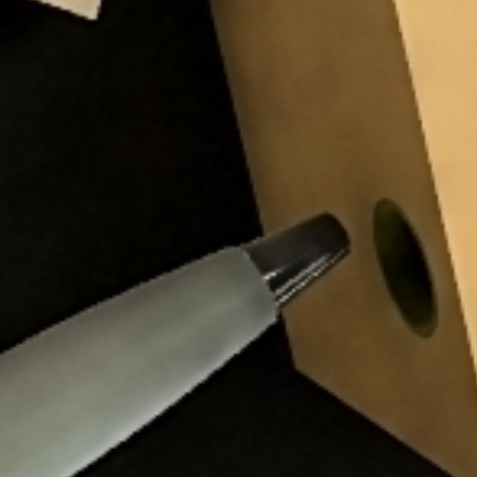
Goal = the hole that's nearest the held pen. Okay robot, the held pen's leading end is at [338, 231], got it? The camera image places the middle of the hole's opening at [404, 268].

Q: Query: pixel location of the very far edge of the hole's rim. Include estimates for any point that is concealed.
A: [384, 273]
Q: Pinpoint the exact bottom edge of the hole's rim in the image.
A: [424, 329]
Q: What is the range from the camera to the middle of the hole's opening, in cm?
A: 13.6 cm
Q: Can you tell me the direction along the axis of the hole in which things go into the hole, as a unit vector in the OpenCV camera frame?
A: [0.94, -0.26, 0.24]
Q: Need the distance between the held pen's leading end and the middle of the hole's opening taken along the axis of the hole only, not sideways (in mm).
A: 3
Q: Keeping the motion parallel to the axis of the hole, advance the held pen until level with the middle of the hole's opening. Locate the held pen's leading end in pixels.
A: [369, 222]
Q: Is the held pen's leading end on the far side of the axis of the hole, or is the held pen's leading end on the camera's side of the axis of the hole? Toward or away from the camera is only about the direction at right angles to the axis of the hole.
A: Far side
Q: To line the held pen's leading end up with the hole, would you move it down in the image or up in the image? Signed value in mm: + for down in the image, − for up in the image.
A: 4
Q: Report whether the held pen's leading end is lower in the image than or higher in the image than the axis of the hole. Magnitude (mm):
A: 4 mm higher
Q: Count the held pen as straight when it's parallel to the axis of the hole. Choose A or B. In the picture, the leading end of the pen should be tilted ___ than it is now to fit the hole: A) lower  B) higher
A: A
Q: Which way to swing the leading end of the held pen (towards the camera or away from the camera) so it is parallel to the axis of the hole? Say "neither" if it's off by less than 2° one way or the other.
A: neither
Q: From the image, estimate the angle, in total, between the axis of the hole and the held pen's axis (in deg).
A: 14
